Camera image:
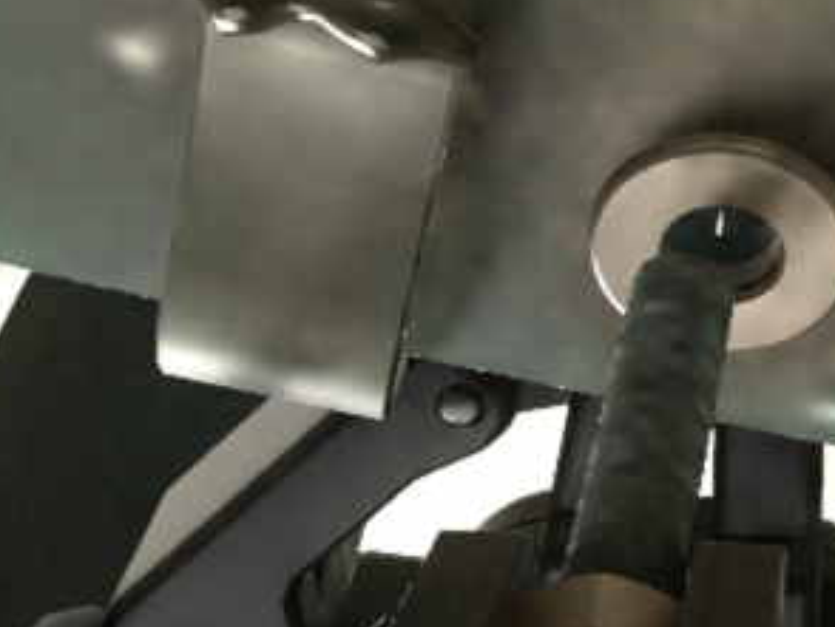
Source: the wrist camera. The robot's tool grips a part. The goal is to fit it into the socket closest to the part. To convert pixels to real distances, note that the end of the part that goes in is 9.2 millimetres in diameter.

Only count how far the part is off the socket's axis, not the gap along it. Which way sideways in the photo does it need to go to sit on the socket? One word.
right
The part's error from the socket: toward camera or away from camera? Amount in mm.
Away from camera, 3 mm.
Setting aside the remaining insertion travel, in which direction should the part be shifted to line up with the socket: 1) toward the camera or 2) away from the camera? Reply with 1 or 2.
1
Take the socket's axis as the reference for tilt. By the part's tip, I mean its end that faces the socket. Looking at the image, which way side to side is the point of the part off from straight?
Right
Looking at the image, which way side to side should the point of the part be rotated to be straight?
Left
